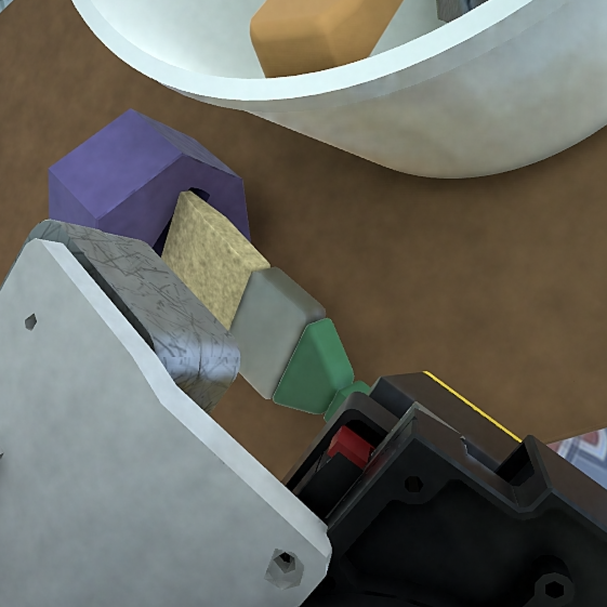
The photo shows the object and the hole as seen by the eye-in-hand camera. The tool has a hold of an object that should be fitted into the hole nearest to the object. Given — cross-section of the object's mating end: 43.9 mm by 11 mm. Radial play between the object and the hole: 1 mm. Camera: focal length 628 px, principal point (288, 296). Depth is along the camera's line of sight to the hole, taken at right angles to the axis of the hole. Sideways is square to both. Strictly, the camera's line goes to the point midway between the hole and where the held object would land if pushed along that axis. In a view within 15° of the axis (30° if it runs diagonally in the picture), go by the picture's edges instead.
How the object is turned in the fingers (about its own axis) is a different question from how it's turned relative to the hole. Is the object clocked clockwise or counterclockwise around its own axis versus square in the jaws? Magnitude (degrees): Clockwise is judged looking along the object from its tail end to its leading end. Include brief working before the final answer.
Across its leading end, its midline runs from (158, 282) to (185, 189)
Square in the fingers, that would run from (144, 283) to (199, 191)
So it's rolled about 19° counterclockwise
Answer: 19° counterclockwise
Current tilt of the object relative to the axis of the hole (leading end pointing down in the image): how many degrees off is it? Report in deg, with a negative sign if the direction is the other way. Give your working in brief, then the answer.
Leading end at (171, 238)
50 mm back along its center line: (252, 316)
If it were straight, that would be at (251, 317)
The difference has a component of 2.1 px up in the image
At about 2.81 px/mm, that's 2.1 / 2.81 = 0.7 mm
Its tail end leans asin(0.7 / 50) = 1° that way, so its leading end points down in the image
Answer: 1
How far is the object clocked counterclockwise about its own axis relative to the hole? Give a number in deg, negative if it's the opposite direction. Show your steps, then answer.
Across its leading end, its midline runs from (158, 282) to (185, 189)
Matched to the hole, that would run from (143, 283) to (199, 191)
So it's rolled about 20° counterclockwise
Answer: 20
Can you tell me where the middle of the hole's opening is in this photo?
(171, 238)
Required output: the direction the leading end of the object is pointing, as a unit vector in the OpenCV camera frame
[-0.67, -0.59, 0.45]
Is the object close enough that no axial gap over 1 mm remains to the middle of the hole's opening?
yes
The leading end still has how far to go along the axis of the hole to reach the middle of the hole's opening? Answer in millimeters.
0.5 mm
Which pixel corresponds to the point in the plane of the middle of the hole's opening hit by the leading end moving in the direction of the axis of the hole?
(170, 237)
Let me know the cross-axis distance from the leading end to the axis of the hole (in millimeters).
0.6
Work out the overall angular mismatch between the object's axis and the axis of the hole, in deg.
1
